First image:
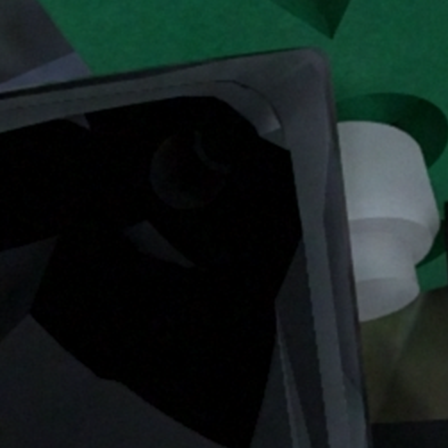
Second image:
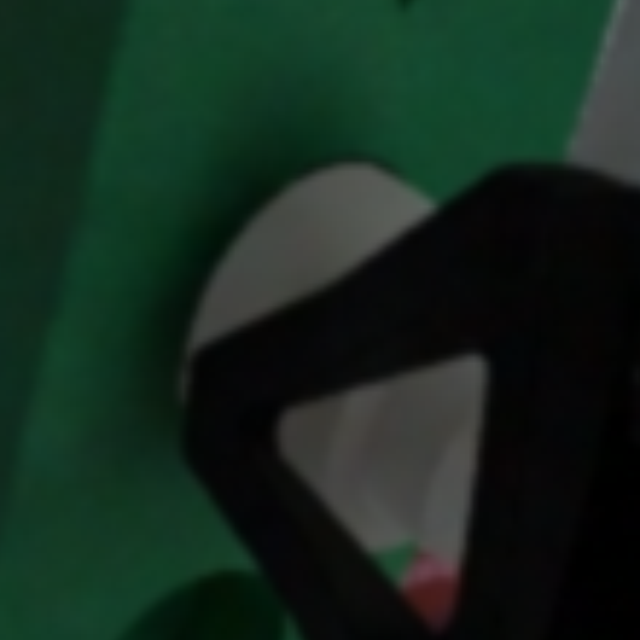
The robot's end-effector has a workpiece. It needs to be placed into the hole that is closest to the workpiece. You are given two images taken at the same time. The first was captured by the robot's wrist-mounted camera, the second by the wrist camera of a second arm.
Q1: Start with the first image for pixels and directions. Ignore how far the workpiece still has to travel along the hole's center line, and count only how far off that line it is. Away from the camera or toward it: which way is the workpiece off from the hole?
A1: toward

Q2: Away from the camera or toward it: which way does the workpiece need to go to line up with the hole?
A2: away

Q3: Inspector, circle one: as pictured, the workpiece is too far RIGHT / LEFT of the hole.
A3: Left
